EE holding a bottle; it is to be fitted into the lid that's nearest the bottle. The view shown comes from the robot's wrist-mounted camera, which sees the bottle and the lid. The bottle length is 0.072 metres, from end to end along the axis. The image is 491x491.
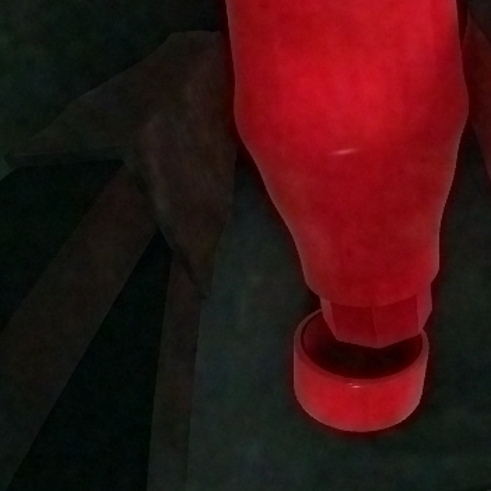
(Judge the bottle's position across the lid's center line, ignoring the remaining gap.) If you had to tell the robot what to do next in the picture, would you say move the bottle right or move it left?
I'd say move it left.

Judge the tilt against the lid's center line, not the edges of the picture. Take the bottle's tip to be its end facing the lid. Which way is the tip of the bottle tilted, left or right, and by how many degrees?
Right, 9 degrees

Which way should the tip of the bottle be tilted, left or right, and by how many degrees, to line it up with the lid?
Left, 9 degrees
